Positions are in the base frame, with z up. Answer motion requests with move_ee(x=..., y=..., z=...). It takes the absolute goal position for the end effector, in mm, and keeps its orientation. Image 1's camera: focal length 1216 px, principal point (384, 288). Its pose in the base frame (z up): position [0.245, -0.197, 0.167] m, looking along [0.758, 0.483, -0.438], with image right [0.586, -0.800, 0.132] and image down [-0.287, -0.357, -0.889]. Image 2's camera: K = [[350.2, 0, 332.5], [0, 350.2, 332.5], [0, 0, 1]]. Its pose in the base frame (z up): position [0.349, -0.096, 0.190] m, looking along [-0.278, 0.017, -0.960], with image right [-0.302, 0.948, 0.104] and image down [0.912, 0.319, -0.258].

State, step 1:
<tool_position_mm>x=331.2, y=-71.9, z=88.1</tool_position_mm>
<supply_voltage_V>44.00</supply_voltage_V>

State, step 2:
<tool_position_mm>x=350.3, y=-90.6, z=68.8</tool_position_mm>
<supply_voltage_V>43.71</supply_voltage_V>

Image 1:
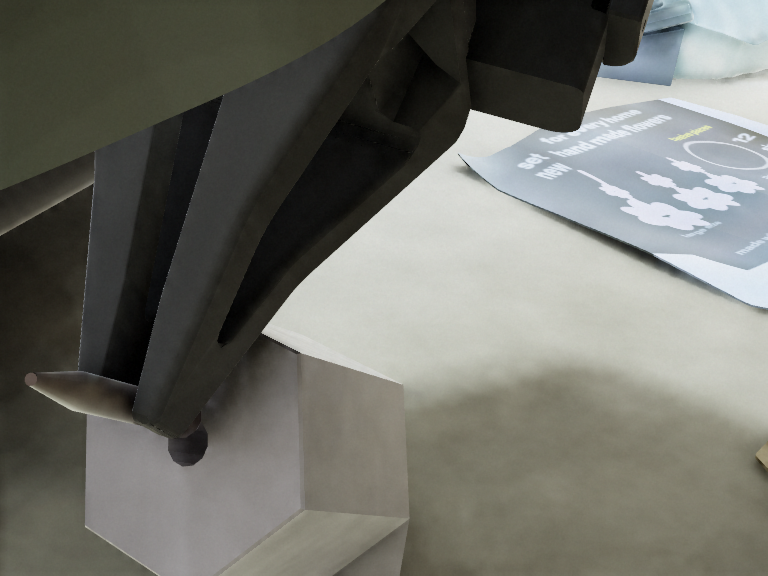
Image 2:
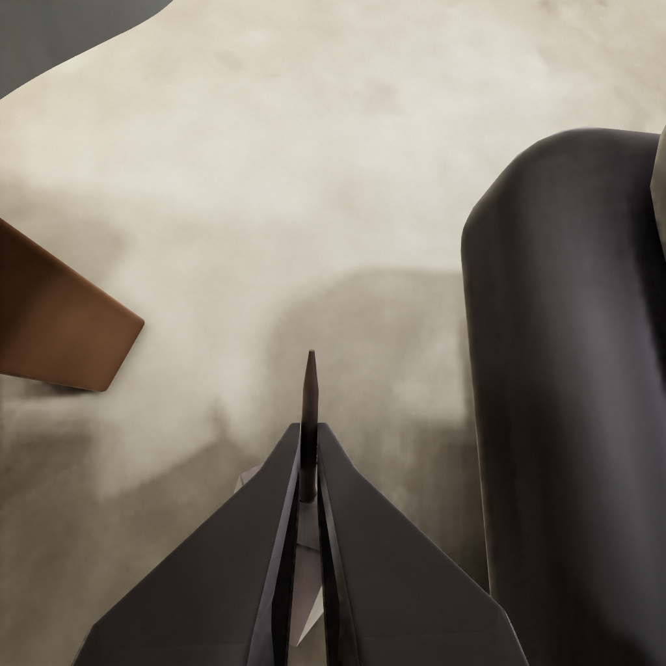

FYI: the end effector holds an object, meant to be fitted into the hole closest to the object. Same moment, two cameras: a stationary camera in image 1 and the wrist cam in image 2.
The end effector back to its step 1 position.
move_ee(x=331.2, y=-71.9, z=88.1)
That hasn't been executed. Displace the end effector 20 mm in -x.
move_ee(x=330.3, y=-90.6, z=68.8)
